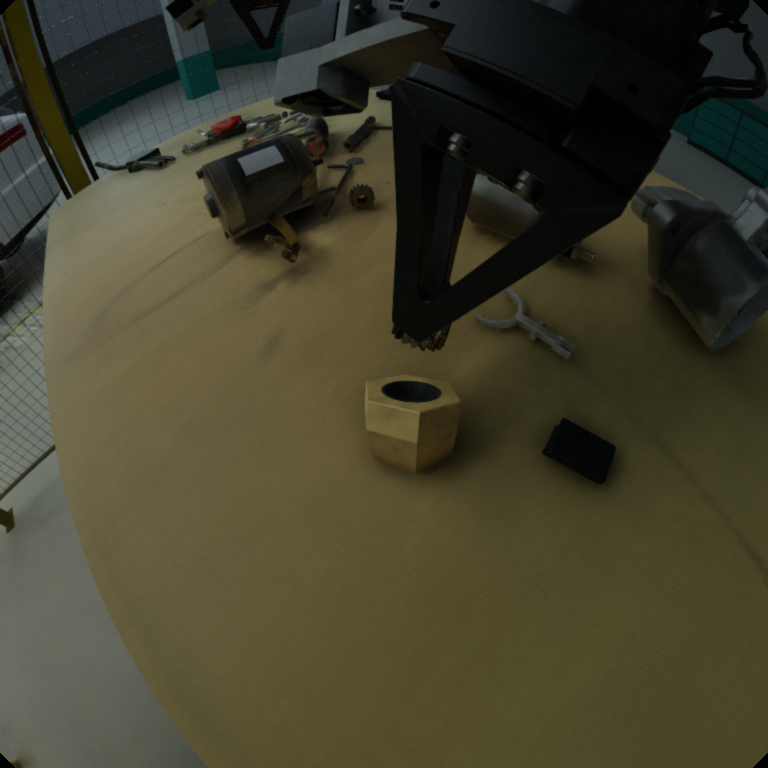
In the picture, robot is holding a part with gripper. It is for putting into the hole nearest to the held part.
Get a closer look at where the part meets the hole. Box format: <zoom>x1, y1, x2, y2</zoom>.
<zoom>360, 310, 480, 430</zoom>
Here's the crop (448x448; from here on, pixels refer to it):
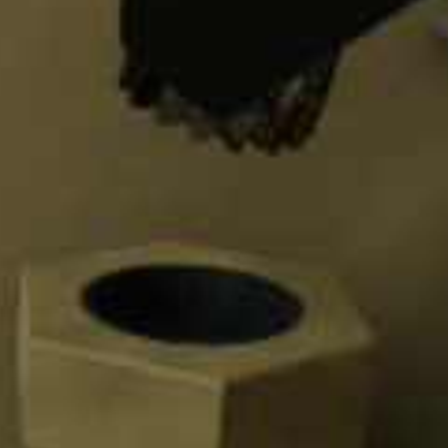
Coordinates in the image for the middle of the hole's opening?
(192, 301)
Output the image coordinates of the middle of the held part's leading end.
(215, 103)
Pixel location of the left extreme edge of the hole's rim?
(90, 294)
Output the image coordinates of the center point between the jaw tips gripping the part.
(220, 48)
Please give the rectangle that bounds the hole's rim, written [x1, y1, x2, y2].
[91, 267, 292, 341]
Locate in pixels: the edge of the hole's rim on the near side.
(188, 340)
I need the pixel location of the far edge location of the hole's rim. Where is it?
(194, 267)
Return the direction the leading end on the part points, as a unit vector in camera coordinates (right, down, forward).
[-0.24, 0.82, 0.52]
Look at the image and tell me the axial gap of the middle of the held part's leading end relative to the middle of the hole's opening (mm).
21.2 mm
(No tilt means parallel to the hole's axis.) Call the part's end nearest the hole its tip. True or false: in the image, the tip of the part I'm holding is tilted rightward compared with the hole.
False
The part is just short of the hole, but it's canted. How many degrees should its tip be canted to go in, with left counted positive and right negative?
-13°
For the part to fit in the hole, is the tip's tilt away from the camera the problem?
Yes
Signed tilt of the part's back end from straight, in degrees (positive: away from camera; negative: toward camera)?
-11°
